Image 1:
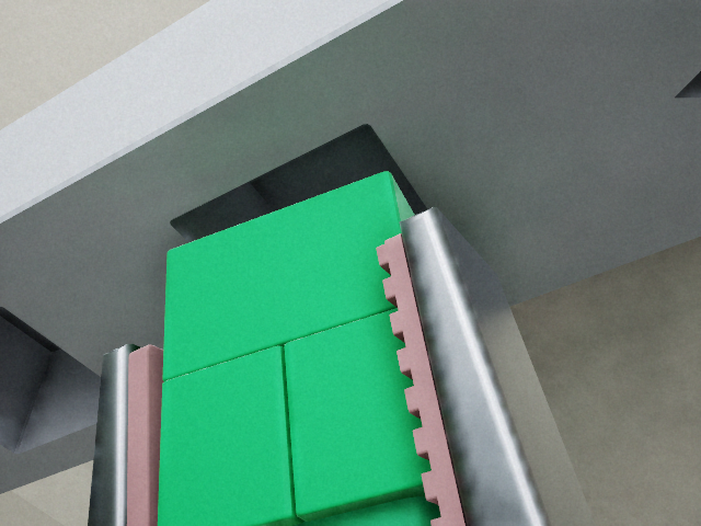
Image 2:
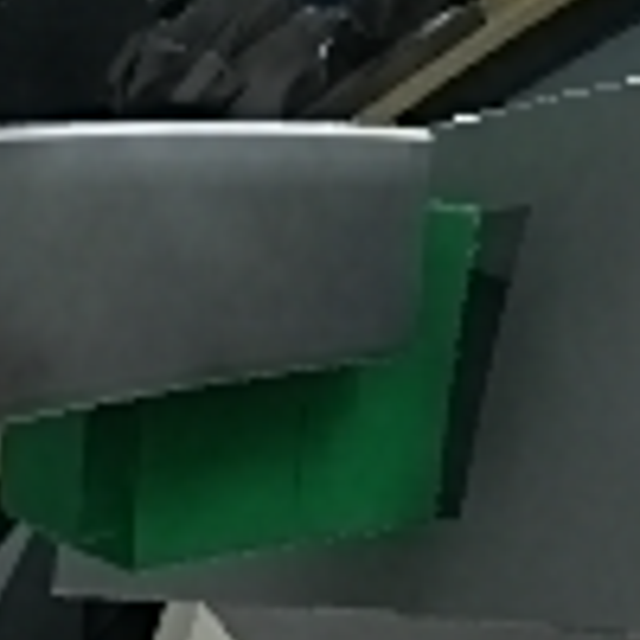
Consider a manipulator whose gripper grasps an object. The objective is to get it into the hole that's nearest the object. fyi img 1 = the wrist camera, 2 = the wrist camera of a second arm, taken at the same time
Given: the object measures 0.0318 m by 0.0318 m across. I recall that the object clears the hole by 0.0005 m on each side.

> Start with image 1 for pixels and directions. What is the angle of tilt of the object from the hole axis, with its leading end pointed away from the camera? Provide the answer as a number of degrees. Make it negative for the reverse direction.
-9

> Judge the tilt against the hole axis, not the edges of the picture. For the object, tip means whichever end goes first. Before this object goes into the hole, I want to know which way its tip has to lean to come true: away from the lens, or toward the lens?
Away from the lens

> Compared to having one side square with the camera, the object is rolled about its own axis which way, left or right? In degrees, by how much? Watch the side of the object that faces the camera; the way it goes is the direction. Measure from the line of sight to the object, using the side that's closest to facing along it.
21° left

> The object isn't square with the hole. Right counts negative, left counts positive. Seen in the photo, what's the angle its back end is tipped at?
-6°

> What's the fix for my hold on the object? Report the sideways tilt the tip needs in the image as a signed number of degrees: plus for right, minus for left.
6°

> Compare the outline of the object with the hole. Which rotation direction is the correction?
Counterclockwise

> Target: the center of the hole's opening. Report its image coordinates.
(326, 250)

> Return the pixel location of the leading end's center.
(323, 272)

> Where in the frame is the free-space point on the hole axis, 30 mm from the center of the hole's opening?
(323, 424)

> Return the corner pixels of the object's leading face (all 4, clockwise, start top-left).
(164, 250), (388, 168), (458, 291), (275, 349)

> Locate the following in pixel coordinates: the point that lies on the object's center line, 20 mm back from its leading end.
(338, 400)

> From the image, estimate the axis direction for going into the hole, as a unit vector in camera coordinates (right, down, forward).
[-0.01, -0.71, 0.71]

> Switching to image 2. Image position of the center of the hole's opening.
(410, 367)

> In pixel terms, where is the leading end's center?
(378, 355)

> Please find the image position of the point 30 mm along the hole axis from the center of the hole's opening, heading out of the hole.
(201, 314)

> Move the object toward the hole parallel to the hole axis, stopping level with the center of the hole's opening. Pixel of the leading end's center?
(410, 364)

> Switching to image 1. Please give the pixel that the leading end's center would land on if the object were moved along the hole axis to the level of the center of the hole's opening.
(324, 249)
